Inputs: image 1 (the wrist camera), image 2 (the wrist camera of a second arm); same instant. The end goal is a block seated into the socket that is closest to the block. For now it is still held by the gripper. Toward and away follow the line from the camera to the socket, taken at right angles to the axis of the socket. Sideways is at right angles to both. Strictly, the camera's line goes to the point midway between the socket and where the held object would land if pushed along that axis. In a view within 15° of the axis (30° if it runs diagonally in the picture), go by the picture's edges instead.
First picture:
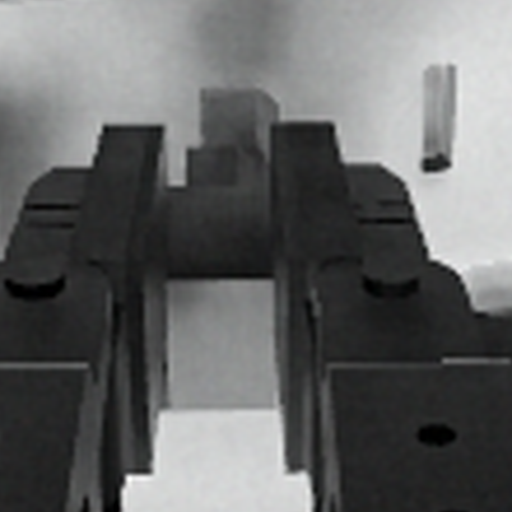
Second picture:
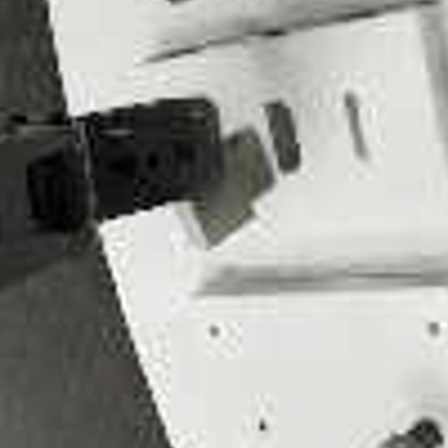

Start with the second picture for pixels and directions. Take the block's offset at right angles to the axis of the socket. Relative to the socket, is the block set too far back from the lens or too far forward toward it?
Too far back from the lens, 4.7 mm.

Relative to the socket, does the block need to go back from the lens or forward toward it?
Forward toward the lens, 4.7 mm.

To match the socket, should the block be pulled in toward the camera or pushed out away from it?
Pulled in

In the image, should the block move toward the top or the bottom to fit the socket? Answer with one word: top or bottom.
top

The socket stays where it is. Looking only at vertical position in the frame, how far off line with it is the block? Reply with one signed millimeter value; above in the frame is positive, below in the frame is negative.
-2.1 mm

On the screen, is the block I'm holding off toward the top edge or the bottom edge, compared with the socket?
bottom

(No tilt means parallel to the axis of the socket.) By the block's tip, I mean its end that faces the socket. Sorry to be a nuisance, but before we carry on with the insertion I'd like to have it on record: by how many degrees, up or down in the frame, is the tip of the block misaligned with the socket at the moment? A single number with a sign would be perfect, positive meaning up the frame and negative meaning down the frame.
+6°

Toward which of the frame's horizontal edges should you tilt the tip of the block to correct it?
Toward the bottom edge

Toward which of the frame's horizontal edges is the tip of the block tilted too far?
Toward the top edge

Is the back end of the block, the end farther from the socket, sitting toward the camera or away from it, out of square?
Away from it

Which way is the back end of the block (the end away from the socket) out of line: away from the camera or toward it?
Away from the camera

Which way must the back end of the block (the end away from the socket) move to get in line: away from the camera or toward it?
Toward it
